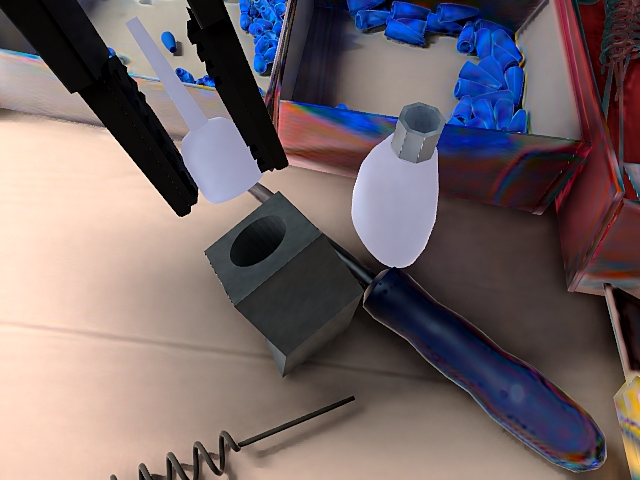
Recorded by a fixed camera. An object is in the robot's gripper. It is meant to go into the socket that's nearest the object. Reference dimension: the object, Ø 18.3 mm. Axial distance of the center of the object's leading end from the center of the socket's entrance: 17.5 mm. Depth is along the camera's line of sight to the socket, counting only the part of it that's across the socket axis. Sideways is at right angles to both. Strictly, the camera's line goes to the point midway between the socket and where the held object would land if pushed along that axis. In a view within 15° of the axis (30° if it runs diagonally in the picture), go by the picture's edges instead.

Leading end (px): (236, 183)
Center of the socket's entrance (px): (257, 240)
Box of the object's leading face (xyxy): [207, 163, 266, 204]
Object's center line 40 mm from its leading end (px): (144, 40)
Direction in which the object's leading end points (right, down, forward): [0.44, 0.75, 0.50]
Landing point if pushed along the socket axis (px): (271, 226)

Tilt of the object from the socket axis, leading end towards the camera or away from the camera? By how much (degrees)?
Towards, 7°

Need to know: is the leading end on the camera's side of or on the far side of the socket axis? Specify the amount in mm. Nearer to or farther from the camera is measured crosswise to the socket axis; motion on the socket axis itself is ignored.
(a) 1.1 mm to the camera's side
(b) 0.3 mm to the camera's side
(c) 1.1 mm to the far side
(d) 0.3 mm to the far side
c

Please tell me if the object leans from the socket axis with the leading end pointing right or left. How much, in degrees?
Left, 6°

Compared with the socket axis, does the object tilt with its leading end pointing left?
Yes
